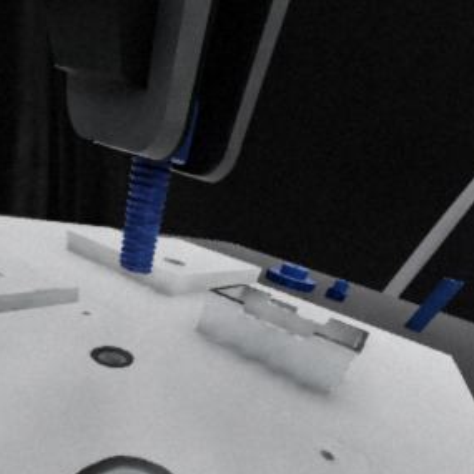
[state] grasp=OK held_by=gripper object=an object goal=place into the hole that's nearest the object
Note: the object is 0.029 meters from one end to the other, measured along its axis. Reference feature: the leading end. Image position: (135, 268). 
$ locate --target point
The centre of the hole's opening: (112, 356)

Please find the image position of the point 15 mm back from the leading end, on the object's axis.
(148, 189)

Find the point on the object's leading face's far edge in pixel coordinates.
(135, 264)

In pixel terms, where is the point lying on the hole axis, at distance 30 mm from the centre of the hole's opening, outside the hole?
(127, 240)

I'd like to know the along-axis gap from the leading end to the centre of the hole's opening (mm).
24.8 mm

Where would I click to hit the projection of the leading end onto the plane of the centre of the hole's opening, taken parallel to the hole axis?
(121, 357)

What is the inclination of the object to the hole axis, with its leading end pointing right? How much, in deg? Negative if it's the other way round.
-1

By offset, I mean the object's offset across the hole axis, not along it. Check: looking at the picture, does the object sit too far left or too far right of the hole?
Too far right

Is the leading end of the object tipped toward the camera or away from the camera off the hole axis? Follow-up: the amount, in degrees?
Away, 1°
